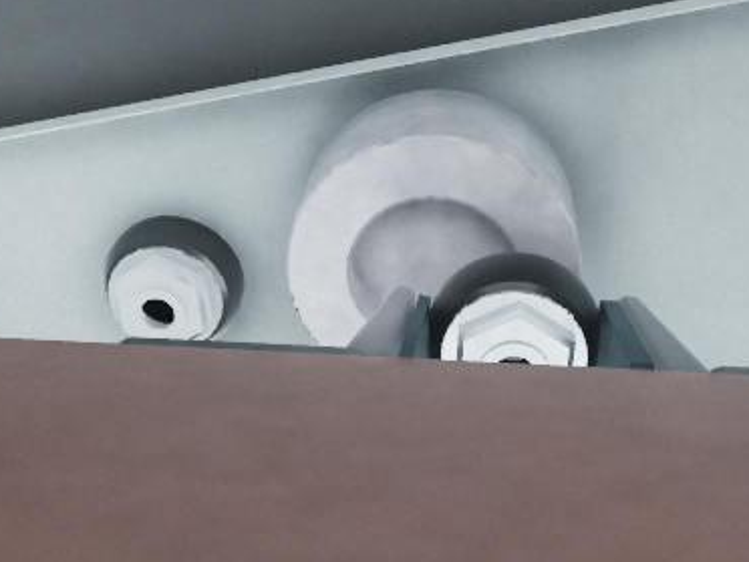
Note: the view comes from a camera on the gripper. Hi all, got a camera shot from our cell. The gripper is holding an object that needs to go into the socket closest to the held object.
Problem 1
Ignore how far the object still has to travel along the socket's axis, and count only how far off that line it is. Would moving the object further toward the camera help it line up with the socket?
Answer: Yes
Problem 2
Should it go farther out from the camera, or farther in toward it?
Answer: Farther in toward the camera, 2.7 mm.
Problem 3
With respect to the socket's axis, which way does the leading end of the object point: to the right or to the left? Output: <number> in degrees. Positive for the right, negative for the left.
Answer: +1
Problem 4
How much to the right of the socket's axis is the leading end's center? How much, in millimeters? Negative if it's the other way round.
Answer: +14.6
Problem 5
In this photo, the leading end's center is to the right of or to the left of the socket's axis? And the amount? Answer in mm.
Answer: right, 14.6 mm
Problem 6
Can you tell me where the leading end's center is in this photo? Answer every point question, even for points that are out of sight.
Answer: [513, 330]
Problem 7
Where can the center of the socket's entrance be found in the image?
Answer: [432, 276]
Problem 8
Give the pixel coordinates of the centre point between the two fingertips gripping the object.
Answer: [512, 356]
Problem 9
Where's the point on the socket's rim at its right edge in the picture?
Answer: [520, 278]
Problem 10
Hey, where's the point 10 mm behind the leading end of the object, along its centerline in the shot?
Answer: [513, 359]
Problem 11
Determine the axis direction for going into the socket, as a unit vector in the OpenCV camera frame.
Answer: [0.08, -0.50, 0.86]
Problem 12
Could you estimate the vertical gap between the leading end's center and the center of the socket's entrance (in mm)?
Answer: 14.3 mm
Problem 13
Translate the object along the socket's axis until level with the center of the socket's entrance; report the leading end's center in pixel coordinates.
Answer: [511, 290]
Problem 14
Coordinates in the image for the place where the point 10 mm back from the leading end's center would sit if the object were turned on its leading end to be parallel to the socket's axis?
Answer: [514, 362]
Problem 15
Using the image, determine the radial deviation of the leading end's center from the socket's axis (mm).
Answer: 14.8 mm
